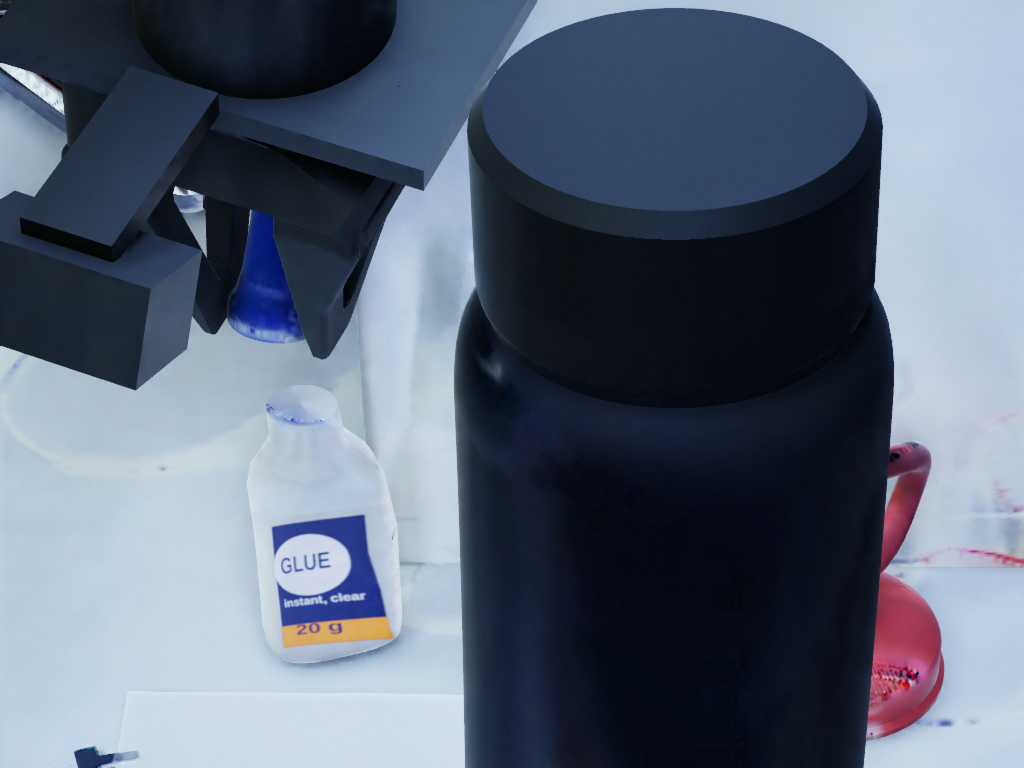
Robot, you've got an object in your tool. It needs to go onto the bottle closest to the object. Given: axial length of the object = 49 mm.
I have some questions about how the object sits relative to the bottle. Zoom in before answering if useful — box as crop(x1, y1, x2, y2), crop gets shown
crop(120, 250, 420, 550)
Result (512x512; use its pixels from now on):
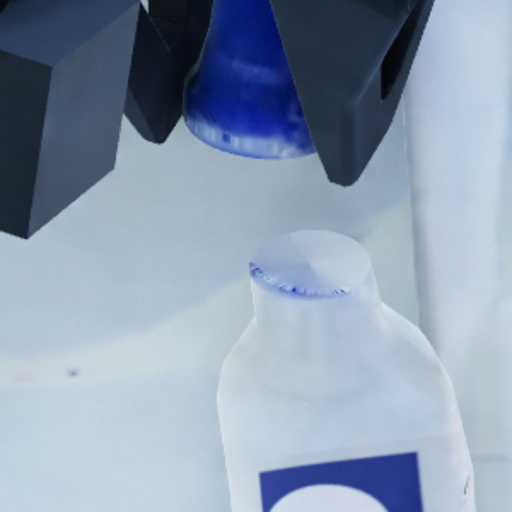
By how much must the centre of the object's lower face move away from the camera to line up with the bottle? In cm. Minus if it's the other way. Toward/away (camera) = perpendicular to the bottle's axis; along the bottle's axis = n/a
-0.75
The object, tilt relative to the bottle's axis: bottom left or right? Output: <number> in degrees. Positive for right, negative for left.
-7
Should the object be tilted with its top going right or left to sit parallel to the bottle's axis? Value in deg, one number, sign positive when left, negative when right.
7
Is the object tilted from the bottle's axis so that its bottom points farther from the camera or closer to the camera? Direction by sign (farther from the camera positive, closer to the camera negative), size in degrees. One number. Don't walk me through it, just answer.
-7
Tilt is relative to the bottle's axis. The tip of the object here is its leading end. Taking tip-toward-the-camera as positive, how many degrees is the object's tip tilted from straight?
7 degrees
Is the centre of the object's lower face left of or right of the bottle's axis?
Left
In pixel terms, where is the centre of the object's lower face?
[261, 123]
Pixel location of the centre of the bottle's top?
[310, 264]
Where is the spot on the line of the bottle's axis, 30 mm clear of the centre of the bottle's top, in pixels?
[296, 94]
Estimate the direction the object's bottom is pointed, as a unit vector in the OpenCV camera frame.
[-0.09, 0.87, 0.49]
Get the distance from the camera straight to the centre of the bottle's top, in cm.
72.4 cm
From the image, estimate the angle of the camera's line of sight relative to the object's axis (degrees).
61
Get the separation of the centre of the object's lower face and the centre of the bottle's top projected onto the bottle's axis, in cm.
2.02
